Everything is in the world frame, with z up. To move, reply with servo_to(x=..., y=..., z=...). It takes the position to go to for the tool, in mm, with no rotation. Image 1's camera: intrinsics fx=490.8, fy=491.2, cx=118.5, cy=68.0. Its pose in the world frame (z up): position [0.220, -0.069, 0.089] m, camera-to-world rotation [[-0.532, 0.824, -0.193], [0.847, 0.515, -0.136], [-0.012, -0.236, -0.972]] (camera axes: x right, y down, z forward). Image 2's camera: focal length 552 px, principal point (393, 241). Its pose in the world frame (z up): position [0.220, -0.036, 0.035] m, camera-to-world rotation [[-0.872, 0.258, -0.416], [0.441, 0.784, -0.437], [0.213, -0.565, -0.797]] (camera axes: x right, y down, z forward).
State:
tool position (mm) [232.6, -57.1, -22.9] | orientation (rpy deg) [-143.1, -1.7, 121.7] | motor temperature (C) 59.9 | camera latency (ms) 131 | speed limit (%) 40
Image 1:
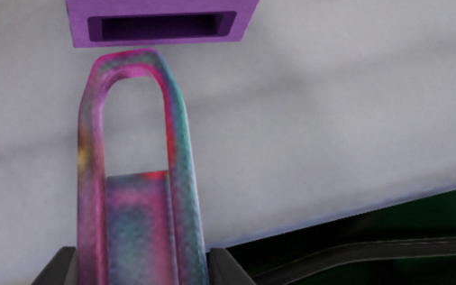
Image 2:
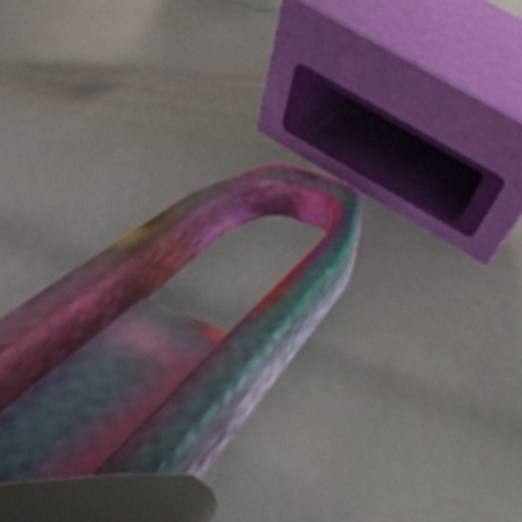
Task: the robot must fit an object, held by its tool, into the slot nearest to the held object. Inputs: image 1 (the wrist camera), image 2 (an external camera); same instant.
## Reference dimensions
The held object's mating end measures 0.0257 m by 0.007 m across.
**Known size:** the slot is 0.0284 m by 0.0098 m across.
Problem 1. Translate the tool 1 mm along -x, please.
servo_to(x=231.6, y=-57.1, z=-22.9)
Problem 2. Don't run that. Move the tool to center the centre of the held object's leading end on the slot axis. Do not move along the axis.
servo_to(x=226.0, y=-52.1, z=-11.2)
